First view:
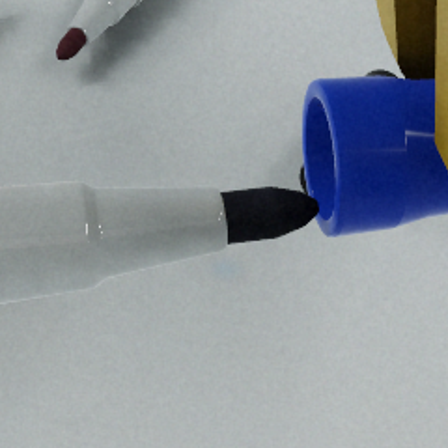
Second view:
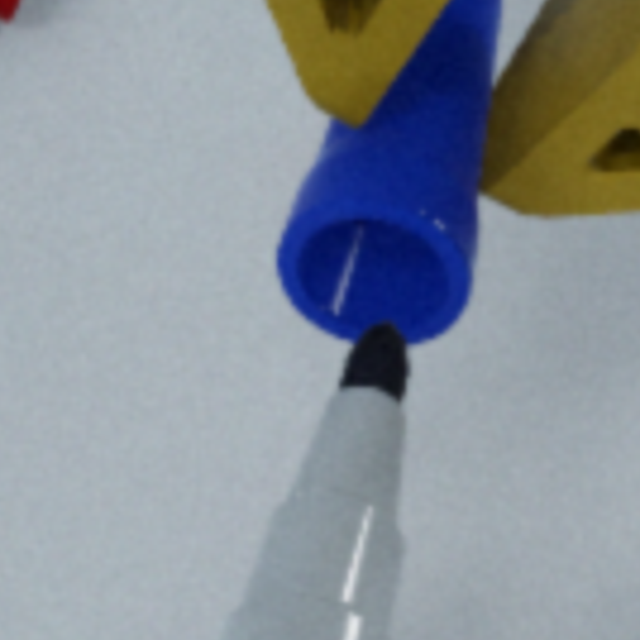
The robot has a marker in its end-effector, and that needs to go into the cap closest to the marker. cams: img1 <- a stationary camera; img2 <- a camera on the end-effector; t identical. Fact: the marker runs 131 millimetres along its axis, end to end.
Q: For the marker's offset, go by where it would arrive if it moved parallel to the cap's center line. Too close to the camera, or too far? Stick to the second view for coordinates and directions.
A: Too far.
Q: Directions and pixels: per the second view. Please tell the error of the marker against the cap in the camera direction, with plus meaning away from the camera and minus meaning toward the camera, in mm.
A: +3.7 mm
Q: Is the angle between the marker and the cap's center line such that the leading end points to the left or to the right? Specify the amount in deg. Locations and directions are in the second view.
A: 0.4° right
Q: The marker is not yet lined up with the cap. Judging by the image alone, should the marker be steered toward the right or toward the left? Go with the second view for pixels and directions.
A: Toward the left
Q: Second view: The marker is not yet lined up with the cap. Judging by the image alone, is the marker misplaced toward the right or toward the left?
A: Toward the right
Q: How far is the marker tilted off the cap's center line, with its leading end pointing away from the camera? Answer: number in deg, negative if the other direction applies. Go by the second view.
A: -1.0
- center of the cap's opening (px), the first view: [318, 159]
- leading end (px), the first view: [318, 206]
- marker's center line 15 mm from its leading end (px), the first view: [147, 227]
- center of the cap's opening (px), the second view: [372, 278]
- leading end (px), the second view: [387, 326]
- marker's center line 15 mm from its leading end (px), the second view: [349, 482]
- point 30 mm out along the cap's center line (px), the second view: [291, 608]
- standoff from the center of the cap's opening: 0.05 cm
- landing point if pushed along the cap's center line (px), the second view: [388, 321]
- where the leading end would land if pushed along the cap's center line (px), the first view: [323, 206]
